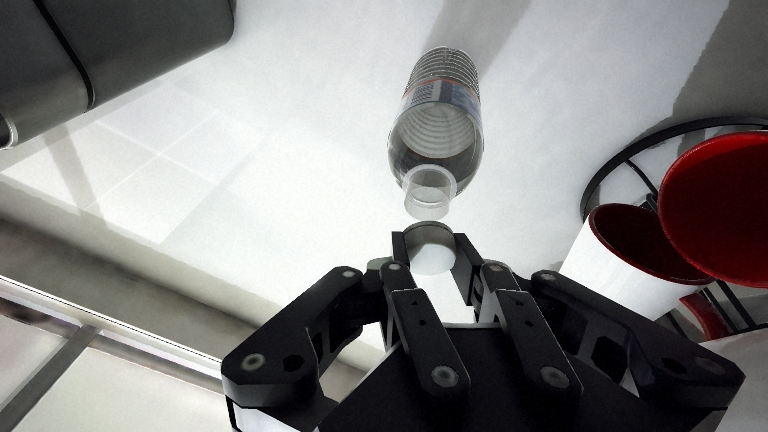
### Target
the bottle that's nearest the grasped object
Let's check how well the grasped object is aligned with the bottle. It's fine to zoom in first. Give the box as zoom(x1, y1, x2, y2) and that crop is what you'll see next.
zoom(350, 130, 510, 290)
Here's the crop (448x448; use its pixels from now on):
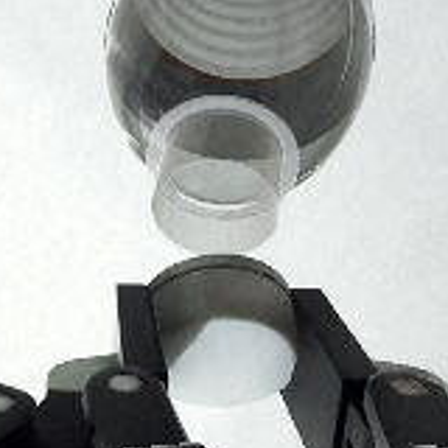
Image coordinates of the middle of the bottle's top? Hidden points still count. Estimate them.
[221, 164]
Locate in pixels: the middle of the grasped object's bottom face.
[215, 307]
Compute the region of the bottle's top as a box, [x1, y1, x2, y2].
[145, 99, 298, 221]
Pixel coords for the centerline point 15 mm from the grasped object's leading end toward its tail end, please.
[221, 367]
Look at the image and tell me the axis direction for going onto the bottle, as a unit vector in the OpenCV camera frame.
[0.19, -0.67, 0.72]
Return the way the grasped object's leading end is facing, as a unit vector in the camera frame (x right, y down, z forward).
[0.02, -0.68, 0.73]
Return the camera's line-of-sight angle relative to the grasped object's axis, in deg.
48°
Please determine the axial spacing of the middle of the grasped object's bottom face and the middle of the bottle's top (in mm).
27 mm
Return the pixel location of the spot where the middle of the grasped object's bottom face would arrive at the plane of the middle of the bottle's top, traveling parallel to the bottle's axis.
[226, 218]
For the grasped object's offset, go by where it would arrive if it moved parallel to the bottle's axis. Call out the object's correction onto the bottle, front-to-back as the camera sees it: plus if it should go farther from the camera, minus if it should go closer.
-15 mm
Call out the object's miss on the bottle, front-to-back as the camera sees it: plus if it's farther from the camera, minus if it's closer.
+15 mm
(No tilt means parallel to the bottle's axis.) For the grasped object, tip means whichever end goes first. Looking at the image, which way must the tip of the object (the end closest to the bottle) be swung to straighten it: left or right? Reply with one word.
right
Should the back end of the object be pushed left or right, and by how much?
Left, 10°
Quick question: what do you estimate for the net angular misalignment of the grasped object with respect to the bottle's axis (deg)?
10°
